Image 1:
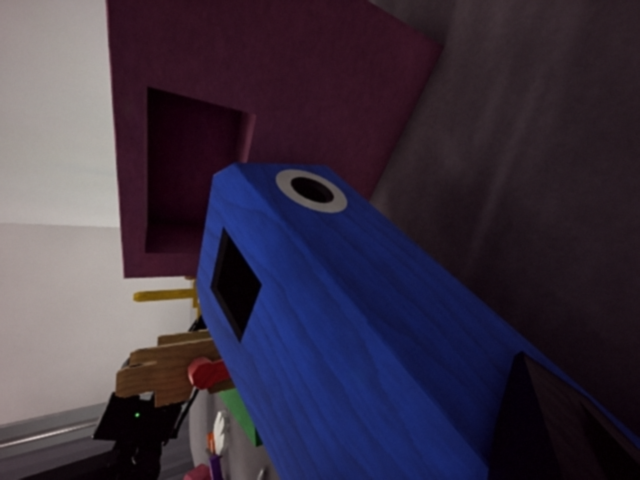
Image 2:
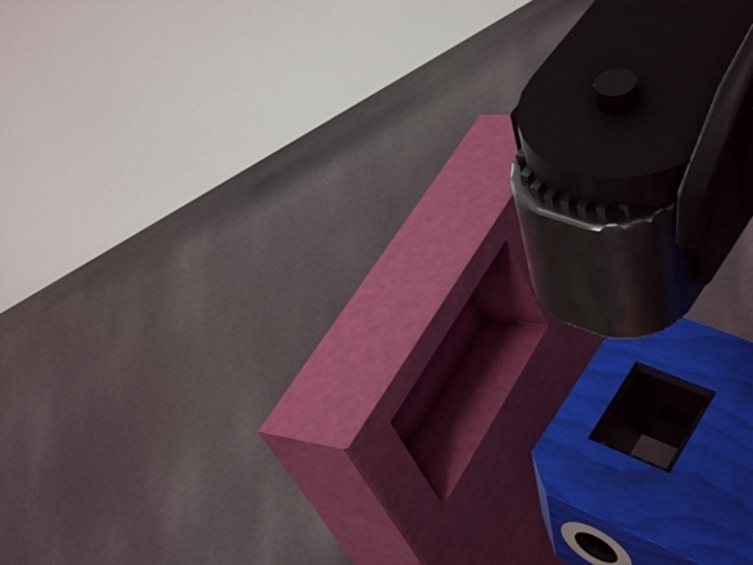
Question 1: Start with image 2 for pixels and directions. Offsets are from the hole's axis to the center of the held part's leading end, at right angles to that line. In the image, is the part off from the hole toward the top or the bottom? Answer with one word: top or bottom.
bottom
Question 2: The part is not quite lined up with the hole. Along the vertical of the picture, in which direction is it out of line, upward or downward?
Downward
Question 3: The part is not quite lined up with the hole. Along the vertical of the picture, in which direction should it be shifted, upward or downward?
Upward
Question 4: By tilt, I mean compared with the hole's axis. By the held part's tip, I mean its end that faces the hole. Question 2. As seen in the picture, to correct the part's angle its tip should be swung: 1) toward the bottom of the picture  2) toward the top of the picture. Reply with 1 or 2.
1
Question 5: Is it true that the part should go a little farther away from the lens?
No
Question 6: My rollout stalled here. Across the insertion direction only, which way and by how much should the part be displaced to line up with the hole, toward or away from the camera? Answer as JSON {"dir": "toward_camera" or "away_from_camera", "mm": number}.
{"dir": "toward_camera", "mm": 11}
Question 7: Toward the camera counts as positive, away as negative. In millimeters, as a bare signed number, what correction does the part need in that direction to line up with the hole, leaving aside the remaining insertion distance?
11
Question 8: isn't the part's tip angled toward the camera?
yes
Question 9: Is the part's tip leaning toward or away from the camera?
It's leaning toward the camera.
